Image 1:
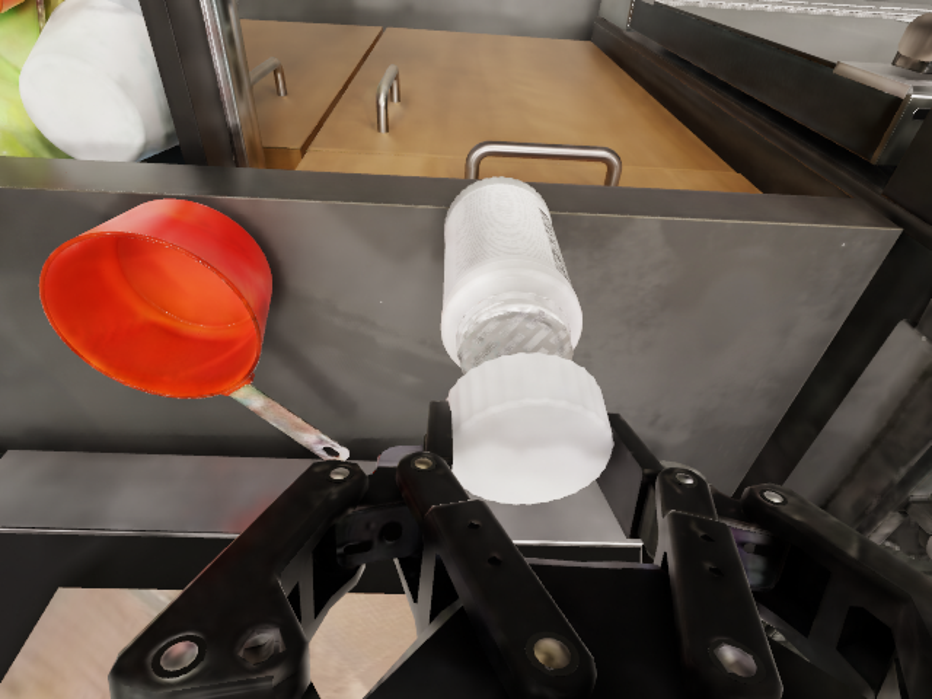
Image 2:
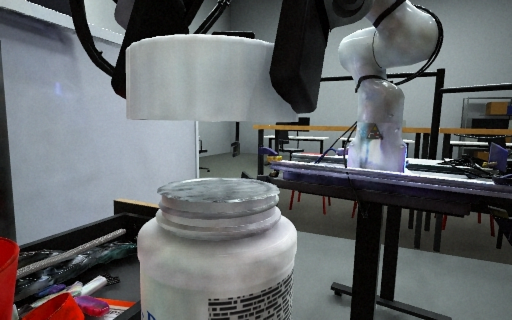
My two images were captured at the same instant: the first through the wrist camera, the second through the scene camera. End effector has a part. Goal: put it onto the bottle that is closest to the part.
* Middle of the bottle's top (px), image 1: (515, 355)
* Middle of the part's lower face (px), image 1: (522, 411)
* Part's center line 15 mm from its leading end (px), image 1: (527, 448)
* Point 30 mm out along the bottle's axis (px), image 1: (523, 418)
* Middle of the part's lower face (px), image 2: (215, 120)
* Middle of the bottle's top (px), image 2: (220, 185)
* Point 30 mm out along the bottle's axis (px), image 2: (220, 96)
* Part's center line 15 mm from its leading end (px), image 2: (215, 71)
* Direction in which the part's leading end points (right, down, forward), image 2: [-0.02, 0.99, 0.14]
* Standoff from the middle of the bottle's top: 22.0 mm
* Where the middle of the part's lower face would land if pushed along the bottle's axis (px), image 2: (215, 189)
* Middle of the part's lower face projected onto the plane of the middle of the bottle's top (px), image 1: (516, 366)
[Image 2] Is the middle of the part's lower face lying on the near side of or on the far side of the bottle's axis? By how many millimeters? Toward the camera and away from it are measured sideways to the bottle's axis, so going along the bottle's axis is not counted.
Near side, 4.9 mm
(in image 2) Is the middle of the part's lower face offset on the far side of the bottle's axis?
No
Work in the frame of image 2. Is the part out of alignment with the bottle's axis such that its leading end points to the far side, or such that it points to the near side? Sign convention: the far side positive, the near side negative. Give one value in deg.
1
